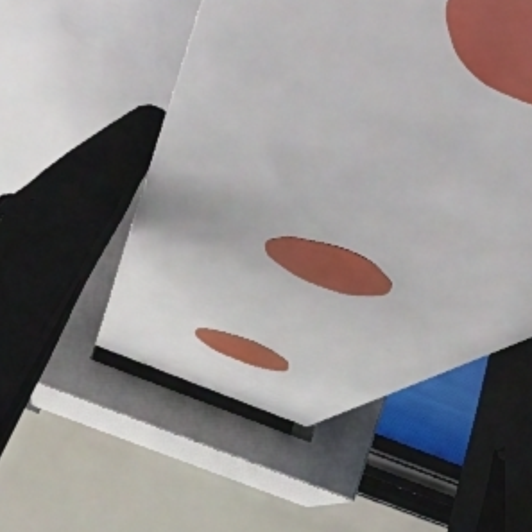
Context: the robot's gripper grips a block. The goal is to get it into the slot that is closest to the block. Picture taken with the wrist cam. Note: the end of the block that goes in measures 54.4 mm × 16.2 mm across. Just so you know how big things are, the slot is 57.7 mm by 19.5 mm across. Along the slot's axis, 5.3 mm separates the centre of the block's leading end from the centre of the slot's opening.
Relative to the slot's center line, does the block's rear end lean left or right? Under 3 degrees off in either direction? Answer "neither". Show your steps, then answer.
Leading end at (213, 355)
50 mm back along its center line: (258, 310)
If it were straight, that would be at (257, 309)
The difference has a component of 0.9 px right
At about 5.1 px/mm, that's 0.9 / 5.1 = 0.2 mm
Its rear end leans asin(0.2 / 50) = 0° that way
=> neither
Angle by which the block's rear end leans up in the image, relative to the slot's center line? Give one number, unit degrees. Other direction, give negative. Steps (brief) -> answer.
Leading end at (213, 355)
50 mm back along its center line: (258, 310)
If it were straight, that would be at (257, 309)
The difference has a component of 1.0 px down in the image
At about 5.08 px/mm, that's 1.0 / 5.08 = 0.2 mm
Its rear end leans asin(0.2 / 50) = 0° that way
=> 0
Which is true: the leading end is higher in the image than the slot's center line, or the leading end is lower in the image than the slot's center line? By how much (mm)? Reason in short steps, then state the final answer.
Leading end at (213, 355), slot at (215, 364)
Gap along the axis ≈ 5.3 mm
Pushed straight in, it lands at (210, 359)
Its miss has a component of 5.1 px up in the image
Scale that way ≈ 4.01 px/mm
Offset = 5.1 / 4.01 = 1.3 mm
=> 1.3 mm higher
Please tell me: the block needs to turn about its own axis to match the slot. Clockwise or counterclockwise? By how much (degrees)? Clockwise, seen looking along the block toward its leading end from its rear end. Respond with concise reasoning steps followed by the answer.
Across its leading end, its midline runs from (107, 313) to (317, 396)
Matched to the slot, that would run from (107, 314) to (317, 395)
So it's rolled about 0°
=> 0 degrees
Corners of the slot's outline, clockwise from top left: (118, 285), (334, 370), (310, 442), (89, 358)
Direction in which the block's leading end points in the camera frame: [-0.21, 0.18, 0.96]
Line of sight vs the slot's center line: 14 degrees
